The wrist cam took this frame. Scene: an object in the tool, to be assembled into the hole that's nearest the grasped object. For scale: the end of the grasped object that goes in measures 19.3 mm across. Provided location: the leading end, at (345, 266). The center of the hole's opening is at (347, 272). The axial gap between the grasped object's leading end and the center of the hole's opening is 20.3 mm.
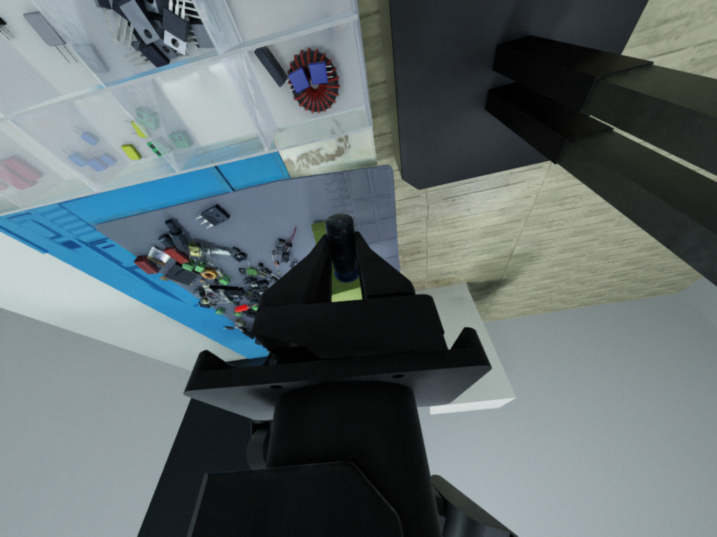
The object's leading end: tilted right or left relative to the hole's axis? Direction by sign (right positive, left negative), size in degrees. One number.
0

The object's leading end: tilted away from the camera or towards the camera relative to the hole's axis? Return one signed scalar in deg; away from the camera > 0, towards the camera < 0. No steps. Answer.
-11

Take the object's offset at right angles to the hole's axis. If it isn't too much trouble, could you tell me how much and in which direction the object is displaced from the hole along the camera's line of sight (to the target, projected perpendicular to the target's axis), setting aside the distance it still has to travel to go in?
11 mm toward the camera

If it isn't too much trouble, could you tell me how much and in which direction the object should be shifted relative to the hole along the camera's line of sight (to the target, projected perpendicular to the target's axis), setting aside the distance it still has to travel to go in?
11 mm away from the camera
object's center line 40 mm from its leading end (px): (338, 219)
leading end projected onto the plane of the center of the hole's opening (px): (348, 281)
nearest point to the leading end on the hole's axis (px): (344, 256)
